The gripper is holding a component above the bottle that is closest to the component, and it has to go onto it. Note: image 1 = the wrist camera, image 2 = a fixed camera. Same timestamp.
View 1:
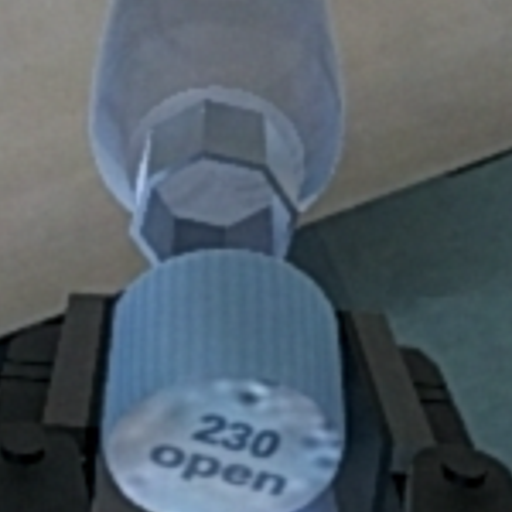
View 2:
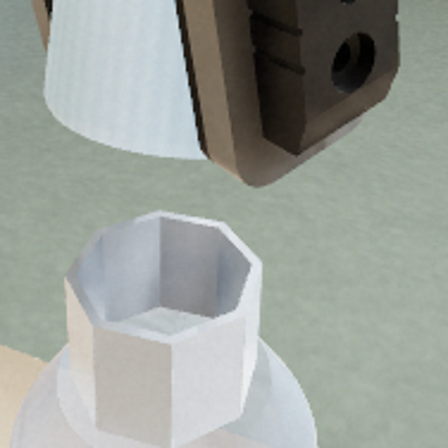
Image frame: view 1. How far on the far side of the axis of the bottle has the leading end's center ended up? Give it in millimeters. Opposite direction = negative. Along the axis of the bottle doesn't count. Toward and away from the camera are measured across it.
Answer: 2.2
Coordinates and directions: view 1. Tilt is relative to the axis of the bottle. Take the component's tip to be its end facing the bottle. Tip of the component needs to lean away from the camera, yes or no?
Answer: Yes
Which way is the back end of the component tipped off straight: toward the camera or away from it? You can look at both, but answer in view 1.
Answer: The back end is tipped away from the camera.
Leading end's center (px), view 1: (223, 330)
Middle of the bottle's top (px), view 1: (214, 224)
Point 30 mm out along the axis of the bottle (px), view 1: (211, 339)
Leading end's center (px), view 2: (170, 105)
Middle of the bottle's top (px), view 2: (165, 269)
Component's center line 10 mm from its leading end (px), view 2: (178, 35)
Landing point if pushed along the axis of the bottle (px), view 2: (169, 256)
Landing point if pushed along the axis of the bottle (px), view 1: (223, 235)
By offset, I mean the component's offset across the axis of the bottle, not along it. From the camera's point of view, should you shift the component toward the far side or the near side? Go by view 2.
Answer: The near side
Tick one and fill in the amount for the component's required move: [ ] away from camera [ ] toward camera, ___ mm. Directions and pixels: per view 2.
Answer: Toward camera, 2.7 mm
